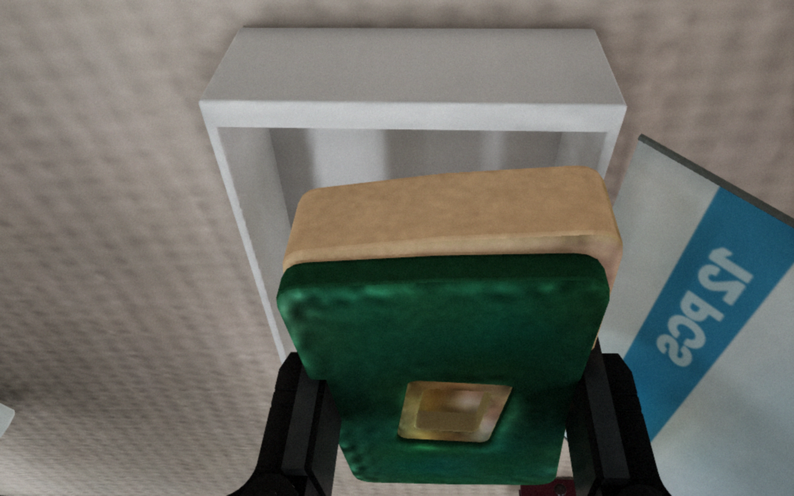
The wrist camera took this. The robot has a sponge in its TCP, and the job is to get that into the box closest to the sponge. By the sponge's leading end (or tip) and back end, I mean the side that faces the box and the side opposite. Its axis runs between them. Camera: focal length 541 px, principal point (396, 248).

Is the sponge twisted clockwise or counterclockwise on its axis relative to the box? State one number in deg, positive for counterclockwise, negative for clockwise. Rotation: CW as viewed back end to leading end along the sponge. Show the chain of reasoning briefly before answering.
Across its leading end, its midline runs from (329, 320) to (570, 317)
Matched to the box, that would run from (327, 313) to (568, 324)
So it's rolled about 5° counterclockwise
=> 5
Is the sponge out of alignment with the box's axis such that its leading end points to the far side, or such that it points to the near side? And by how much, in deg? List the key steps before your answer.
Leading end at (446, 318)
30 mm back along its center line: (447, 415)
If it were straight, that would be at (447, 414)
The difference has a component of 0.8 px to the far side
At about 1.79 px/mm, that's 0.8 / 1.79 = 0.4 mm
Its back end leans asin(0.4 / 30) = 1° that way, so its leading end points to the near side
=> Near side, 1°
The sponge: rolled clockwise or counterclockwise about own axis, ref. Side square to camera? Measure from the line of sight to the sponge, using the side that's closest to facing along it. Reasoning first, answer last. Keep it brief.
Across its leading end, its midline runs from (329, 320) to (570, 317)
Square to the camera, that would run from (328, 317) to (569, 320)
So it's rolled about 2° counterclockwise
=> Counterclockwise
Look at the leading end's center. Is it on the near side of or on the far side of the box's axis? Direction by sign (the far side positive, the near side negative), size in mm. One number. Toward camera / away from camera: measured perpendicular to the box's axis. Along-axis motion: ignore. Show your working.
Leading end at (446, 318), box at (409, 303)
Gap along the axis ≈ 4.7 mm
Pushed straight in, it lands at (446, 306)
Its miss has a component of 1.6 px to the far side
Scale that way ≈ 2.02 px/mm
Offset = 1.6 / 2.02 = 0.8 mm
=> 0.8
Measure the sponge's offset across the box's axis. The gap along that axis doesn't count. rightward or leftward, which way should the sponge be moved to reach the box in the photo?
leftward
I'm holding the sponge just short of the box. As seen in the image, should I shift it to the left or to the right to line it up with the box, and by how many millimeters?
To the left, 11.2 mm
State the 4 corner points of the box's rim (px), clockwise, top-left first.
(217, 126), (612, 137), (520, 406), (296, 395)
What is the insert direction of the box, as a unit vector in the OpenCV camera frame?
[0.06, -0.73, 0.68]
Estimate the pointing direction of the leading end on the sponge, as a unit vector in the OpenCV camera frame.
[0.06, -0.74, 0.67]
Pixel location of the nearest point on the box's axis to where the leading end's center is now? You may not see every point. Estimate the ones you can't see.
(408, 316)
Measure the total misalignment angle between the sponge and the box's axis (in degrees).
1°
